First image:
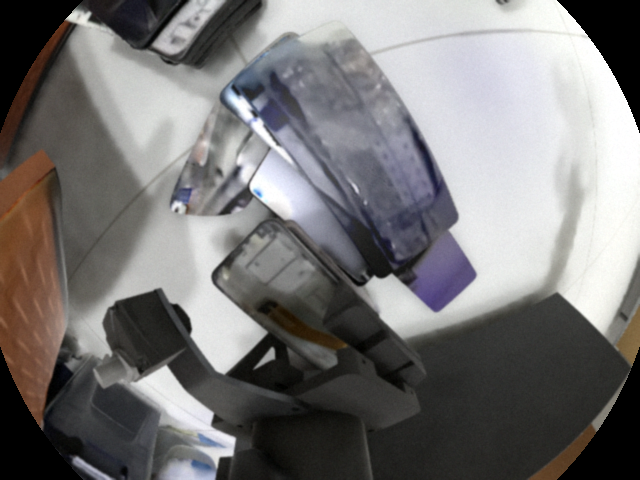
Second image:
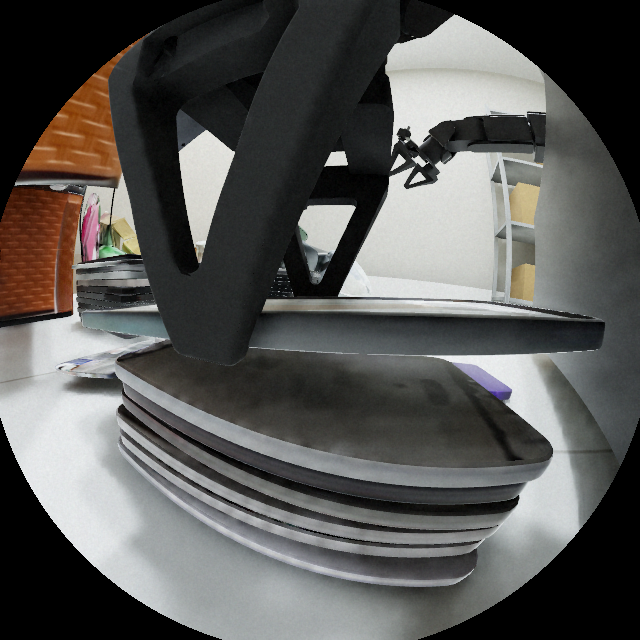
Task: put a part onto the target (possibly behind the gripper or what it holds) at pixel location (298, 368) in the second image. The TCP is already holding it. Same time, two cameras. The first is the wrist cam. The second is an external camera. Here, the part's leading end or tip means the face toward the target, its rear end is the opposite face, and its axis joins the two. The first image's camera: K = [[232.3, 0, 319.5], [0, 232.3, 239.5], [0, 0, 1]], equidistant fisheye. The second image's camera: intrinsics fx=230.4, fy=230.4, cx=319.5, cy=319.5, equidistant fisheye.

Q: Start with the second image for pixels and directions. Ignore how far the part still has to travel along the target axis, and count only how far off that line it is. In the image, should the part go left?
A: No

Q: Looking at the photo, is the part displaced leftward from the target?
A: Yes

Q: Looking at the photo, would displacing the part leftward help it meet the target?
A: No

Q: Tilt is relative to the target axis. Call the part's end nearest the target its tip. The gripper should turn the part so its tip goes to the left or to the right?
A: So the tip goes to the left.

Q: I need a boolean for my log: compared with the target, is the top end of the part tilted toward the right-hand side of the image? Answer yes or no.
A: no

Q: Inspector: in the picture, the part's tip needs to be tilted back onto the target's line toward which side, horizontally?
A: Left

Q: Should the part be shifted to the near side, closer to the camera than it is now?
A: Yes
